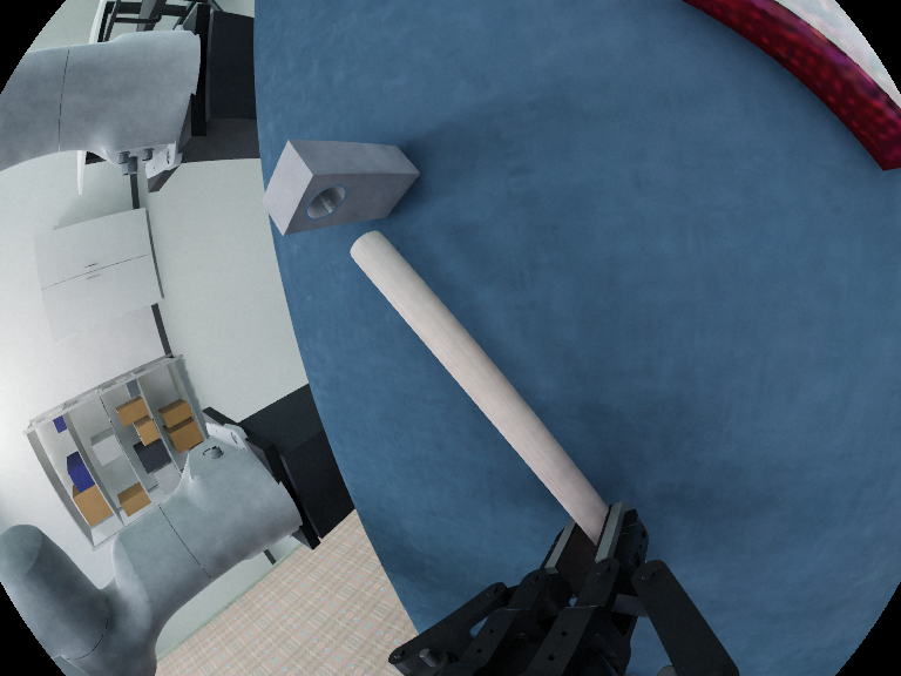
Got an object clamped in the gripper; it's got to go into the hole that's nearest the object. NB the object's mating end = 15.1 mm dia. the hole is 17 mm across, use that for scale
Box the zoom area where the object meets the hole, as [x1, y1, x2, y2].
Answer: [240, 110, 470, 340]
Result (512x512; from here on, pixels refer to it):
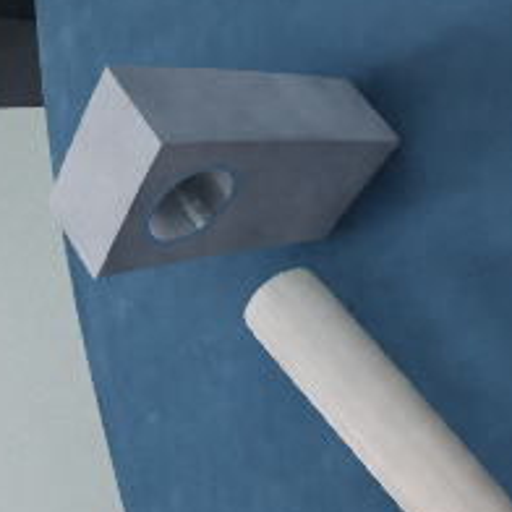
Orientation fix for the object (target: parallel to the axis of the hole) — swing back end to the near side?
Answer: Yes
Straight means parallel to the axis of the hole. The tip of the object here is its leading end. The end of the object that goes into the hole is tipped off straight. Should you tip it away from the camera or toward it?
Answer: away
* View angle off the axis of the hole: 58°
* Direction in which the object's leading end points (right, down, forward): [-0.64, -0.77, -0.02]
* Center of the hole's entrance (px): x=191, y=205
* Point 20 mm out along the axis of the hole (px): x=249, y=287
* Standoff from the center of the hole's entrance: 20.0 mm
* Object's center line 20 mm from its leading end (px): x=342, y=376
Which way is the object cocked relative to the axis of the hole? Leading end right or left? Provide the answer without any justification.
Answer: Left
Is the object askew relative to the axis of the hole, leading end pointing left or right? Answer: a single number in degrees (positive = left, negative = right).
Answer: 3
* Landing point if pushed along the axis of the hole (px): x=215, y=212
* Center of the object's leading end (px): x=272, y=290
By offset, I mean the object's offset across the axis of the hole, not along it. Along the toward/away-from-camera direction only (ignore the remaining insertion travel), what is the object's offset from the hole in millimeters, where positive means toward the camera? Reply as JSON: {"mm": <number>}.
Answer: {"mm": -7.2}
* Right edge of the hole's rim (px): x=231, y=177
